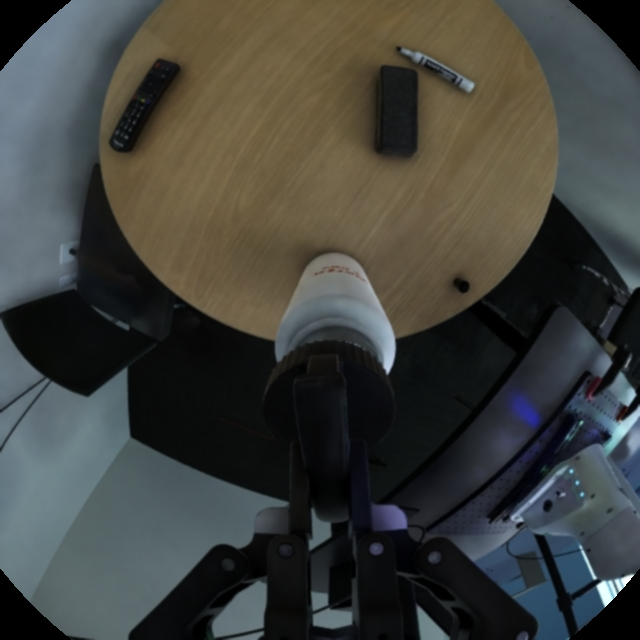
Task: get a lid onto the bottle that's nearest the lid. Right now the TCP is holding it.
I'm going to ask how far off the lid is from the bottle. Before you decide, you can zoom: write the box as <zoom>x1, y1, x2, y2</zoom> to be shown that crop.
<zoom>220, 240, 510, 530</zoom>
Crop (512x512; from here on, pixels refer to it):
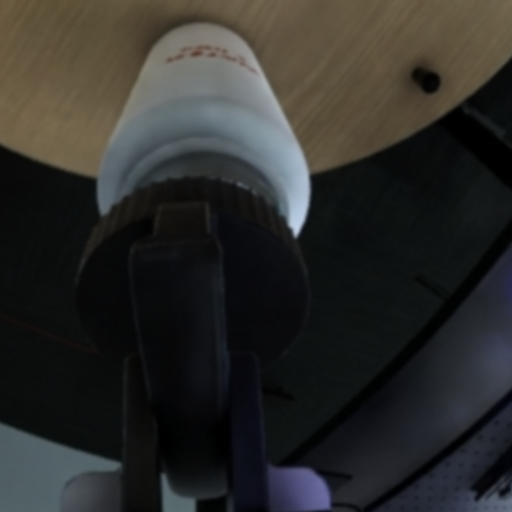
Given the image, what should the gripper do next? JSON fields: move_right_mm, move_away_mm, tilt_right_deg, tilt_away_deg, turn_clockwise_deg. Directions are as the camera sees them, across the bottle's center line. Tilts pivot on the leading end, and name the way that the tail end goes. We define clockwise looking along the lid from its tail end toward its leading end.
{"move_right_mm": 3.9, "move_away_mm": 3.7, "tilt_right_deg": -1, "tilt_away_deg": 1, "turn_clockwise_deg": 0}
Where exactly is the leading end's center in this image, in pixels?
[193, 271]
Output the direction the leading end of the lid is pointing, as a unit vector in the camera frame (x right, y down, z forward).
[0.03, -0.36, 0.93]
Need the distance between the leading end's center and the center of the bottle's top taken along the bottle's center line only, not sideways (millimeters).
19.6
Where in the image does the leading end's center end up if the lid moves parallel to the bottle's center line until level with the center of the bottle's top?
[193, 238]
